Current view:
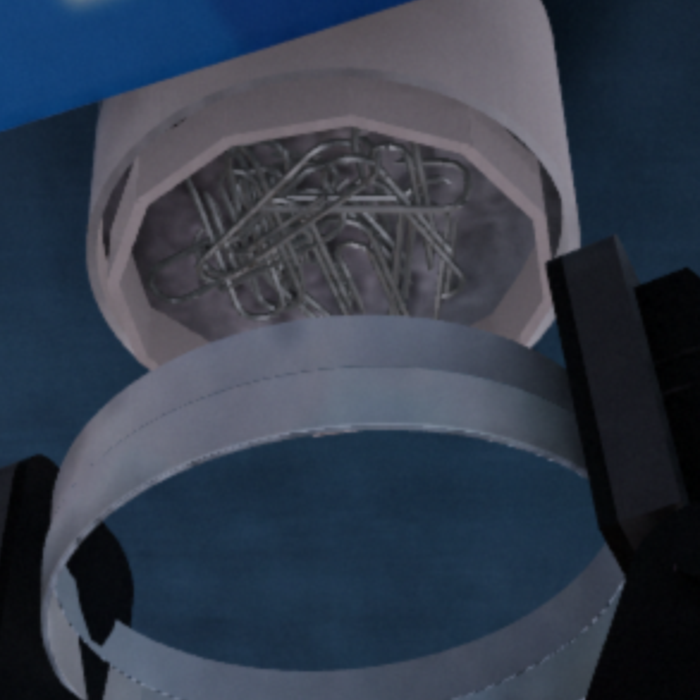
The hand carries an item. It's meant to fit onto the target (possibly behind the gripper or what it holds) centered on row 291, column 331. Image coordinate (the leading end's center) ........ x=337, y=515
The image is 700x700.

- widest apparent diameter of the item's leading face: 577 px
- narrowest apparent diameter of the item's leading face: 351 px
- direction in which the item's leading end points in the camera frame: [-0.03, -0.77, 0.63]
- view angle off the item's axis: 52 deg
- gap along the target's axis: 34.1 mm
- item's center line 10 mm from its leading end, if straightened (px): x=339, y=597
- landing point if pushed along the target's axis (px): x=331, y=273
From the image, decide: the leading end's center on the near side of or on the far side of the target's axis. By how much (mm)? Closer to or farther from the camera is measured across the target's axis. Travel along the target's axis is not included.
2.9 mm to the near side
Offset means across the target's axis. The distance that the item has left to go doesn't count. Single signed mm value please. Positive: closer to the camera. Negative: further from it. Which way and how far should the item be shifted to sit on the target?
-2.9
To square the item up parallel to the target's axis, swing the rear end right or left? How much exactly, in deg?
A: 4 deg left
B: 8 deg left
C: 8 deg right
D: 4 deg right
A
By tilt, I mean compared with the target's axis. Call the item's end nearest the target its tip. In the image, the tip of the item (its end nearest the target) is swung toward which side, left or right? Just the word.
left
